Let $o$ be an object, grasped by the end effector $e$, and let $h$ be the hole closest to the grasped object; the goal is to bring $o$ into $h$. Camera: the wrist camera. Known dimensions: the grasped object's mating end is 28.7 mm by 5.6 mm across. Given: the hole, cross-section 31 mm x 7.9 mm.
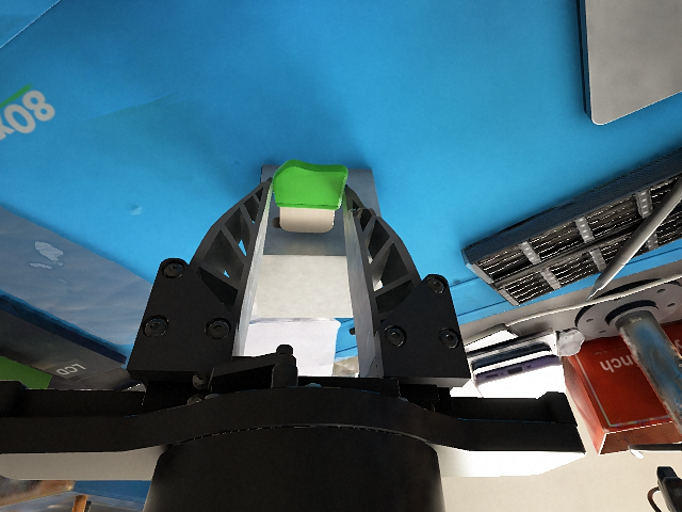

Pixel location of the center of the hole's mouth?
(302, 223)
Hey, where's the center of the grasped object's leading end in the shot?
(306, 232)
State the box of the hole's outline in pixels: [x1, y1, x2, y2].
[271, 216, 333, 229]
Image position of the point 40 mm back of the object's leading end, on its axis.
(309, 178)
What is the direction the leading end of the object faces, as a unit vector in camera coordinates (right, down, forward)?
[-0.11, 0.49, 0.87]
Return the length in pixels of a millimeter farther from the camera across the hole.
1.4
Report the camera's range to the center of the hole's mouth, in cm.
20.4 cm
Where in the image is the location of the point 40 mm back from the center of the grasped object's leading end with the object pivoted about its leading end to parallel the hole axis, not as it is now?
(310, 163)
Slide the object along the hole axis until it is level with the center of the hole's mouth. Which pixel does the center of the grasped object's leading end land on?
(305, 238)
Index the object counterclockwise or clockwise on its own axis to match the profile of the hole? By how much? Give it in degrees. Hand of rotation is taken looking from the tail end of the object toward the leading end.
Counterclockwise, 1°
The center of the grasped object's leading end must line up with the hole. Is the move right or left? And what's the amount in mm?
Left, 1.9 mm
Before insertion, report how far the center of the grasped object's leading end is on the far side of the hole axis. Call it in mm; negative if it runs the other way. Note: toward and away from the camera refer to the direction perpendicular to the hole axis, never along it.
-10.5
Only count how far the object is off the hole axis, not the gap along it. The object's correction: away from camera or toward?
Away from the camera.
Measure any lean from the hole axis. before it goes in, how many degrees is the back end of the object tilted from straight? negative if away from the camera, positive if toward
+13°
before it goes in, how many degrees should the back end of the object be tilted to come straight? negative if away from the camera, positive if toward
-13°
